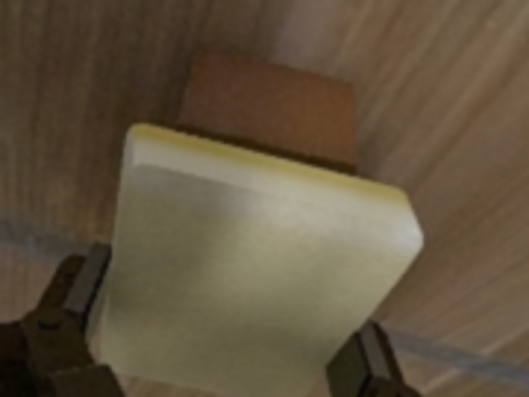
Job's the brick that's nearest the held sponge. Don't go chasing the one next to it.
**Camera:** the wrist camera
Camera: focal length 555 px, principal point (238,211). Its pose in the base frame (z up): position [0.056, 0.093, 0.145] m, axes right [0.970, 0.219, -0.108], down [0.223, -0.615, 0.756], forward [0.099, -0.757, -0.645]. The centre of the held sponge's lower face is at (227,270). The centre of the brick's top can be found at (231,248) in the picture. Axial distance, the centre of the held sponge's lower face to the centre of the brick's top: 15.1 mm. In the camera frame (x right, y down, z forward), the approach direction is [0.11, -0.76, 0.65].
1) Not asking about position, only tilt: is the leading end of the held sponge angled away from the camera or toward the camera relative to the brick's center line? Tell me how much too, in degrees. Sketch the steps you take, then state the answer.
If it were straight, the held sponge would be seen about 56° from end-on
It's seen about 53° from end-on
Its tail end leans 56 - 53 = 3° toward the camera, so its leading end points away from the camera
=> away, 3°

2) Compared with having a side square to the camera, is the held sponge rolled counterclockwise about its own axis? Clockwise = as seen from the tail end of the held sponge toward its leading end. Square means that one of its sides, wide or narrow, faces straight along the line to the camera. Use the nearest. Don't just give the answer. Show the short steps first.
Across its leading end, its midline runs from (115,245) to (334,295)
Square to the camera, that would run from (115,255) to (339,285)
So it's rolled about 9° clockwise
=> no

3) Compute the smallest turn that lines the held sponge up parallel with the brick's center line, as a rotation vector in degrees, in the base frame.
[3, 0, 0]

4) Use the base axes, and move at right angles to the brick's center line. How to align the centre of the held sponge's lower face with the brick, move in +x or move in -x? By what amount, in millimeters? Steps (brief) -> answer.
Move right ≈ 0.2 mm, along [0.99, 0.13, 0.00]
Move away from the camera ≈ 8.6 mm, along [0.13, -0.99, 0.00]
x: 0.2 × 0.99 + 8.6 × 0.13 = 1.3 mm
=> +x, 1.3 mm

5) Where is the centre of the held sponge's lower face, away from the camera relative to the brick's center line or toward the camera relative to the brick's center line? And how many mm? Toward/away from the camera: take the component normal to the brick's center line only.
toward, 8.6 mm

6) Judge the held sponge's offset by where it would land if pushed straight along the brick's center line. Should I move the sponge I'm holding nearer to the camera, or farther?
I should move it farther.

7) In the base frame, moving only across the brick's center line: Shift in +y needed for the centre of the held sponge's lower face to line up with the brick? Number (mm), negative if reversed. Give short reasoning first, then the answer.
Move right ≈ 0.2 mm, along [0.99, 0.13, 0.00]
Move away from the camera ≈ 8.6 mm, along [0.13, -0.99, 0.00]
y: 0.2 × 0.13 + 8.6 × -0.99 = -8.5 mm
=> -8.5

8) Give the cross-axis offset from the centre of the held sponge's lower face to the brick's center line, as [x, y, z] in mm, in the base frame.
[1.2, -8.5, 0.0]
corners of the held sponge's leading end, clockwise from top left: (132,116), (408,186), (286,365), (104,327)
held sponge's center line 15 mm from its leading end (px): (221,311)
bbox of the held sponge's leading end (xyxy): [104, 116, 408, 365]
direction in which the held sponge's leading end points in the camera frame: [0.10, -0.73, 0.68]
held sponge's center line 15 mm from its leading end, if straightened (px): (221,312)
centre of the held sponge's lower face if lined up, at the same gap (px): (225,285)
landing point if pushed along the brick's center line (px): (232,232)
